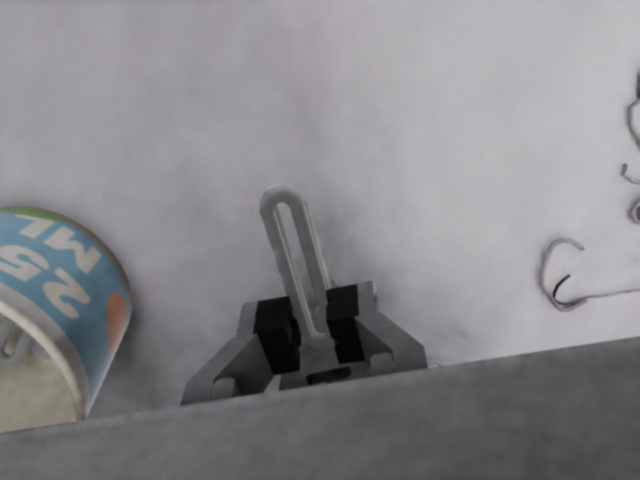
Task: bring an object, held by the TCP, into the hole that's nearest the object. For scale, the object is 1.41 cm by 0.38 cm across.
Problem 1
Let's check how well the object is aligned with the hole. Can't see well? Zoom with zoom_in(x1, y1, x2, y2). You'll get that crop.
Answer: zoom_in(160, 230, 400, 470)
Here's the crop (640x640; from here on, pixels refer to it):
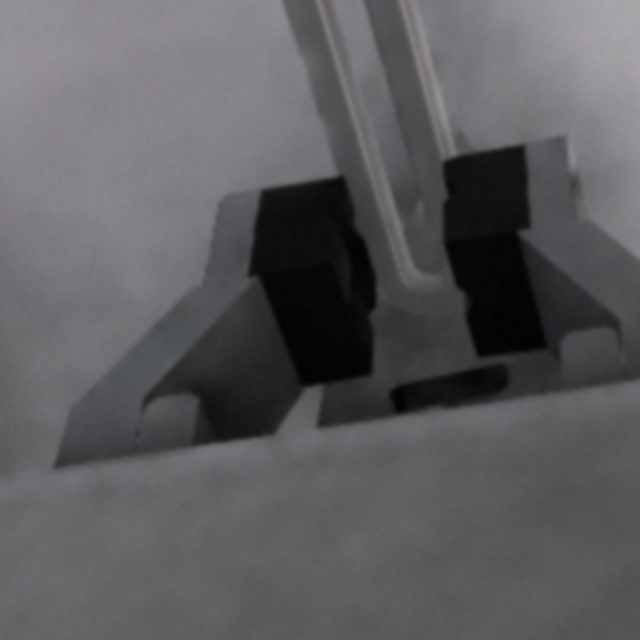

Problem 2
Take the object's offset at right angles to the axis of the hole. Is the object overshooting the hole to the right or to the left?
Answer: right

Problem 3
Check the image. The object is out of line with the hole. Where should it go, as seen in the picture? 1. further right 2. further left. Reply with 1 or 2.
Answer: 2

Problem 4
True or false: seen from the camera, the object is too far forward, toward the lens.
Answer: False

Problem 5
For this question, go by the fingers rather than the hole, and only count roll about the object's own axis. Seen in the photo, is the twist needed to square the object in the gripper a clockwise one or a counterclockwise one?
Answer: It's a counterclockwise twist.

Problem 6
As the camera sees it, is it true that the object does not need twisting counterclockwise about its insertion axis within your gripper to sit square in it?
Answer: No

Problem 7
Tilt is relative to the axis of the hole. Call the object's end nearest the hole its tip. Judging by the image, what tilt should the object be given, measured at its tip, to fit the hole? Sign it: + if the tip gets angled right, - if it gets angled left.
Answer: 3°

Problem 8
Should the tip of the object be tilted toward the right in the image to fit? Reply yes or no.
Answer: yes

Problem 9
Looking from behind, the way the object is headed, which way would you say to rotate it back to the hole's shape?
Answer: Counterclockwise.

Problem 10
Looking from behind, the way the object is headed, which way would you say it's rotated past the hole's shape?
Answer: Clockwise.

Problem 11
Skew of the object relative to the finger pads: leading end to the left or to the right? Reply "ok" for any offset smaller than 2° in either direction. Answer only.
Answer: ok

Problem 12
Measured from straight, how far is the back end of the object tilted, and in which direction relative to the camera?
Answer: 5°, toward the camera

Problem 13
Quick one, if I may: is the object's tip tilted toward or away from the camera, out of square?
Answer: Away

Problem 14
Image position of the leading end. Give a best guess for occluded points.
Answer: (439, 311)

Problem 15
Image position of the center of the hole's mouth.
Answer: (448, 388)

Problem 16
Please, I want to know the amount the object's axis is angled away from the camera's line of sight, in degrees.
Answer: 50°

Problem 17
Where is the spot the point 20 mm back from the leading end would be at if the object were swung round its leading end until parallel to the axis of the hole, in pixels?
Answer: (390, 179)

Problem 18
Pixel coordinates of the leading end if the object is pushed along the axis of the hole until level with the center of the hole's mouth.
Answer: (457, 360)

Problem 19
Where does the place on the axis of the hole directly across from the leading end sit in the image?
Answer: (430, 338)
